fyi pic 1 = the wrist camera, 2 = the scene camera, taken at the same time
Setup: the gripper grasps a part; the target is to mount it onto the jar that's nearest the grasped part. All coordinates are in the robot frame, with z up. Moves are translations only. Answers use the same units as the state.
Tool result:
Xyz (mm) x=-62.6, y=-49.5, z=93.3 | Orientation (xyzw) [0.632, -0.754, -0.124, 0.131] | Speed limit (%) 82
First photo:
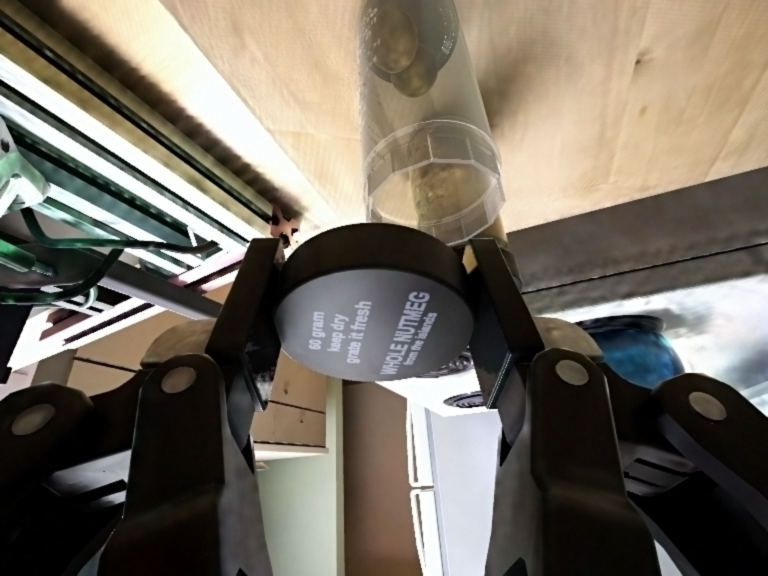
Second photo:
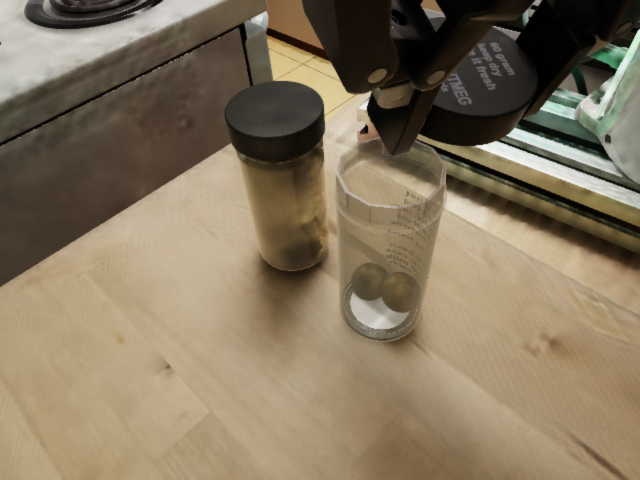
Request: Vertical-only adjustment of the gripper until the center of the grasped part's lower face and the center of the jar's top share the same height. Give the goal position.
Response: x=-62.6, y=-49.5, z=62.7
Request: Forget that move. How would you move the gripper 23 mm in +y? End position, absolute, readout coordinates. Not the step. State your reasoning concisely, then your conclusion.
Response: Now at x=-62.6, y=-49.5, z=93.3
Move by x=0.0, y=23.0, z=0.0
x: -62.6 + 0.0 = -62.6
y: -49.5 + 23.0 = -26.5
z: 93.3 + 0.0 = 93.3
So: x=-62.6, y=-26.5, z=93.3
